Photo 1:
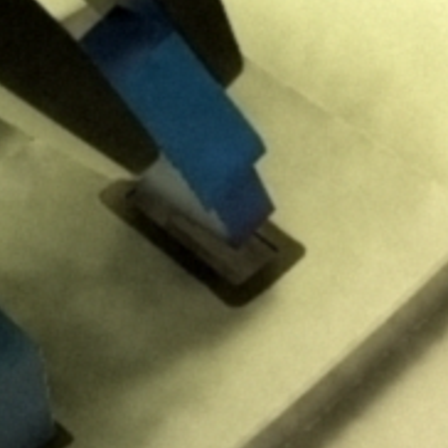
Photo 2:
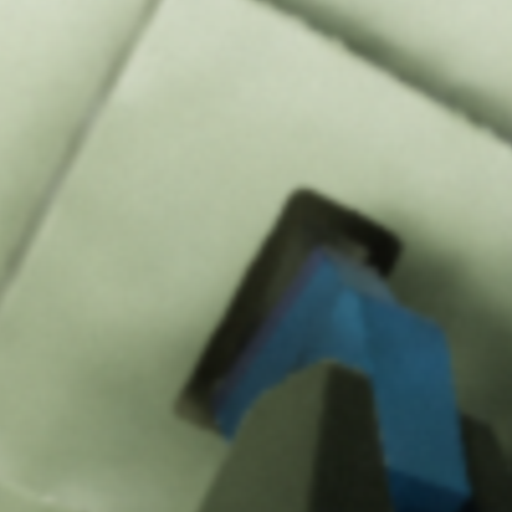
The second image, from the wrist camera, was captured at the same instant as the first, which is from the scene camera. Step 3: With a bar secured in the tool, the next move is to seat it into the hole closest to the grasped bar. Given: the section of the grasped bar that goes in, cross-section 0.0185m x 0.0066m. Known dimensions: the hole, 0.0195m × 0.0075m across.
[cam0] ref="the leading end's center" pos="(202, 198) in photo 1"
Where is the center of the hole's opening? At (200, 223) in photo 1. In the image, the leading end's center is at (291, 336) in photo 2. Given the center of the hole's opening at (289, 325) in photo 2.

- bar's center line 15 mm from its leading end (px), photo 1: (155, 114)
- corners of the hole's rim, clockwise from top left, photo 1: (122, 196), (168, 163), (281, 250), (236, 287)
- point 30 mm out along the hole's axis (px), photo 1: (197, 33)
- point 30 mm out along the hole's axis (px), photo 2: (375, 436)
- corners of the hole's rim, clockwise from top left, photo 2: (305, 216), (374, 252), (274, 430), (205, 399)
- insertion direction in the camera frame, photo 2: [-0.29, -0.29, 0.91]
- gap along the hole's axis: 3.8 mm
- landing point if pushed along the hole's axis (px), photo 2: (282, 325)
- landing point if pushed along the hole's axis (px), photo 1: (202, 219)
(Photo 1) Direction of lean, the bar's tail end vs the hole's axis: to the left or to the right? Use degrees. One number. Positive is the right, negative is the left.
-20
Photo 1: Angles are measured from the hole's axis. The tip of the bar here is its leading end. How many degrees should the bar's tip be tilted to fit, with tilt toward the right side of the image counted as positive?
-20°
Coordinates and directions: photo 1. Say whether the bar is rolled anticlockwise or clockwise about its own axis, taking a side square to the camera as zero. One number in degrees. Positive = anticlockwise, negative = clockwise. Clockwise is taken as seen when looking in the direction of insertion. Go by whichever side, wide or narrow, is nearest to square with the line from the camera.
+23
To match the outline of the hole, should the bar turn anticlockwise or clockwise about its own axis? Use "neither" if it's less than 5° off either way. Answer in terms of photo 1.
neither
